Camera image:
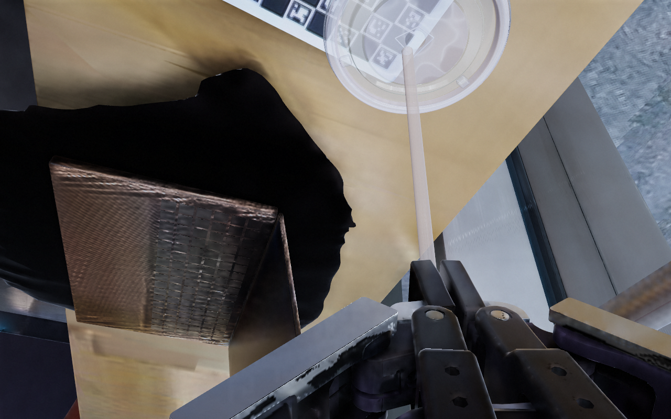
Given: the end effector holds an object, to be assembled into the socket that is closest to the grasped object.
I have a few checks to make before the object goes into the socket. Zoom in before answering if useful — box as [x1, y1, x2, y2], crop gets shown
[360, 0, 460, 100]
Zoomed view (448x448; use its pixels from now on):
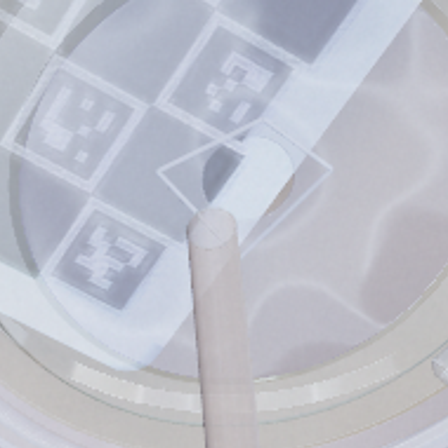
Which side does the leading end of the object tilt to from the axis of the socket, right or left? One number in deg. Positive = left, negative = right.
-1
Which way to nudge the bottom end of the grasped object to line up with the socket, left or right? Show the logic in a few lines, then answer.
Leading end at [211, 227], socket at [238, 189]
Gap along the axis ≈ 15.1 mm
Pushed straight in, it lands at [203, 163]
Its miss has a component of 31.8 px left
Scale that way ≈ 8.37 px/mm
Offset = 31.8 / 8.37 = 3.8 mm
Answer: Right
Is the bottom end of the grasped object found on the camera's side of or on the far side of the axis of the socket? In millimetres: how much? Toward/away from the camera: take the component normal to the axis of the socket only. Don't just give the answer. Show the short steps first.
Leading end at [211, 227], socket at [238, 189]
Gap along the axis ≈ 15.1 mm
Pushed straight in, it lands at [203, 163]
Its miss has a component of 32.9 px towards the camera
Scale that way ≈ 7.5 px/mm
Offset = 32.9 / 7.5 = 4.4 mm
Answer: 4.4 mm to the camera's side
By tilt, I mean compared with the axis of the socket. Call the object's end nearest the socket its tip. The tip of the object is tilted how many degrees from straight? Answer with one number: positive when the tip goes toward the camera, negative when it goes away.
+8°
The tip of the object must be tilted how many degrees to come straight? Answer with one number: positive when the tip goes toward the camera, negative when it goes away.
-8°
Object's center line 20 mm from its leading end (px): [222, 343]
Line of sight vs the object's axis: 39°
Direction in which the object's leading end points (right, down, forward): [0.02, -0.84, 0.55]
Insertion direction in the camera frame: [0.03, -0.75, 0.67]
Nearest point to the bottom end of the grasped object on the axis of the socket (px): [248, 254]
